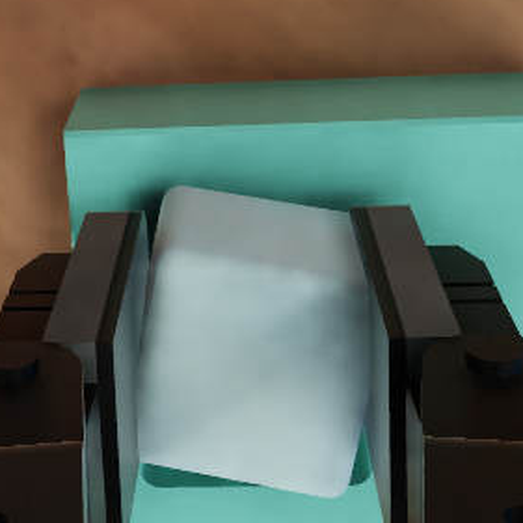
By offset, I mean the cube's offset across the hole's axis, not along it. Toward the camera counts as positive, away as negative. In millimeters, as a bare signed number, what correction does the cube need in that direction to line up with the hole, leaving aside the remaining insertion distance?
-13
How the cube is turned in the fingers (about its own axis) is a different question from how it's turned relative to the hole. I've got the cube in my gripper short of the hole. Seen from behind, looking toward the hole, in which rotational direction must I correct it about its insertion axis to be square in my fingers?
Counter-clockwise
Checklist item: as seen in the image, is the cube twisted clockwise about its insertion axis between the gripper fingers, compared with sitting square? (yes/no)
Yes
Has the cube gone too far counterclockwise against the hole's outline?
No
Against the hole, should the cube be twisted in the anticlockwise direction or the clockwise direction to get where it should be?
anticlockwise
